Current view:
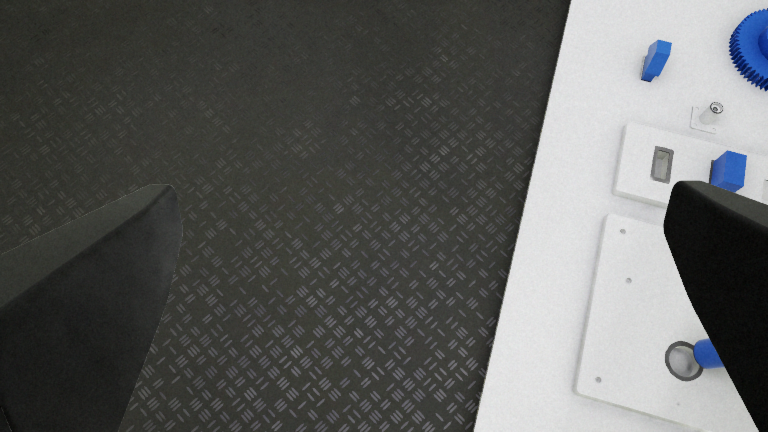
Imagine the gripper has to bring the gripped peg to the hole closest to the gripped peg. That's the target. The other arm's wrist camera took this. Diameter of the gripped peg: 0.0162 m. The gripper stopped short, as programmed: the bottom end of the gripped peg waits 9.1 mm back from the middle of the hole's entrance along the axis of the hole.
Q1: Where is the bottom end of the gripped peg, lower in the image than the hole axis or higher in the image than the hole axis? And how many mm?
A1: Higher, 0.5 mm
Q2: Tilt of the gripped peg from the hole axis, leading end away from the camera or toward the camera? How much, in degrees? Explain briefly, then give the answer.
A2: Leading end at (705, 354)
10 mm back along its center line: (718, 352)
If it were straight, that would be at (714, 351)
The difference has a component of 3.3 px away from the camera
At about 1.78 px/mm, that's 3.3 / 1.78 = 1.9 mm
Its back end leans asin(1.9 / 10) = 11° that way, so its leading end points toward the camera
Answer: Toward, 11 deg
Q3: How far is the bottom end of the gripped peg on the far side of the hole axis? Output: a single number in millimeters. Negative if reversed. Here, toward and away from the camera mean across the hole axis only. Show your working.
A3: Leading end at (705, 354), hole at (684, 361)
Gap along the axis ≈ 9.1 mm
Pushed straight in, it lands at (697, 356)
Its miss has a component of 14.1 px away from the camera
Scale that way ≈ 1.7 px/mm
Offset = 14.1 / 1.7 = 8.3 mm
Answer: 8.3
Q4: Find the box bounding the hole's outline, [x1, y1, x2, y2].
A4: [669, 345, 699, 377]
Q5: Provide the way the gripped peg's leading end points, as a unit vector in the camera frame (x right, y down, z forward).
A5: [-0.21, 0.30, 0.93]
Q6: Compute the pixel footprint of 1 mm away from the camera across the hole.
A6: 1.7
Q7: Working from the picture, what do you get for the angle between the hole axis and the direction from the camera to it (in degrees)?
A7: 26 deg
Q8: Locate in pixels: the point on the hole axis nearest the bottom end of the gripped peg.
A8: (692, 359)
